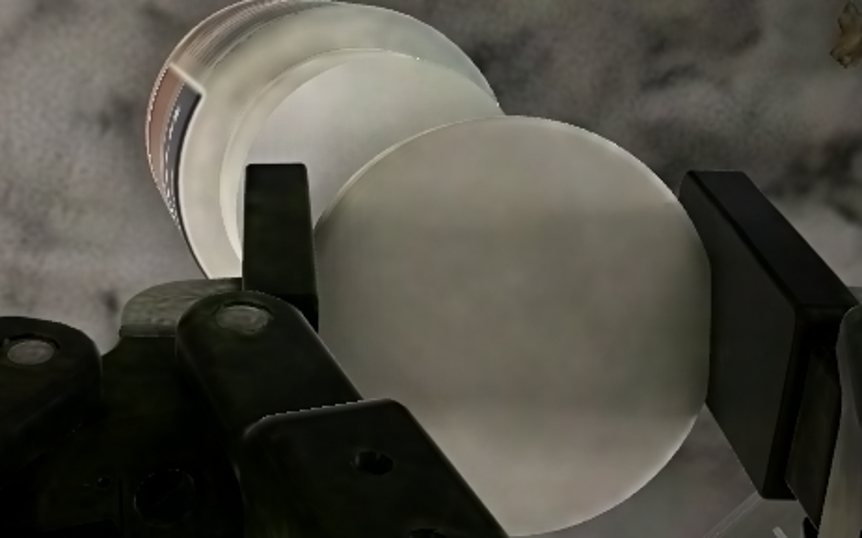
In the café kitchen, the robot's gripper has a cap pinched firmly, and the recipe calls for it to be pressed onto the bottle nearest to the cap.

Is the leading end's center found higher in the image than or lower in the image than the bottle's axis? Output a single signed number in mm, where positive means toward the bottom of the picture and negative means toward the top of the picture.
8.5

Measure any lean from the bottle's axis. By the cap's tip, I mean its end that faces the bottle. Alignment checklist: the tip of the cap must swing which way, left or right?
left

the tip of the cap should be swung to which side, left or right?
left

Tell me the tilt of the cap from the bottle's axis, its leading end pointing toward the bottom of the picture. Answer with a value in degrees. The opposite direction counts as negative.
8

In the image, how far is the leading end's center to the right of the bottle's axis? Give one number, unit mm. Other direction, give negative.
6.2

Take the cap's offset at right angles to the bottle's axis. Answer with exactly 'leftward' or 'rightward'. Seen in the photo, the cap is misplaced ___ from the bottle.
rightward

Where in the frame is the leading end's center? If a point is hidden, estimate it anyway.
(490, 317)

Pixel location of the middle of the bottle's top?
(385, 207)

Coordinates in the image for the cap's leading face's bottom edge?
(489, 516)

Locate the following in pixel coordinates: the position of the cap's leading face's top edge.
(492, 117)

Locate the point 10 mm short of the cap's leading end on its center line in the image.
(508, 327)

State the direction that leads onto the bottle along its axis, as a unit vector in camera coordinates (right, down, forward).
[-0.11, -0.17, 0.98]

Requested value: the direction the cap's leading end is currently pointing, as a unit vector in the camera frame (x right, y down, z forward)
[0.01, -0.03, 1.00]

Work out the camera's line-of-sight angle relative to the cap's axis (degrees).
13

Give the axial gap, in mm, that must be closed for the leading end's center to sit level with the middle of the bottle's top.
27.8 mm

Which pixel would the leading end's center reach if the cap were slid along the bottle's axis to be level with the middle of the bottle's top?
(428, 267)

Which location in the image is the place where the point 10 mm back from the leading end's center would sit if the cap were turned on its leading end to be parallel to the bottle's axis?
(518, 340)
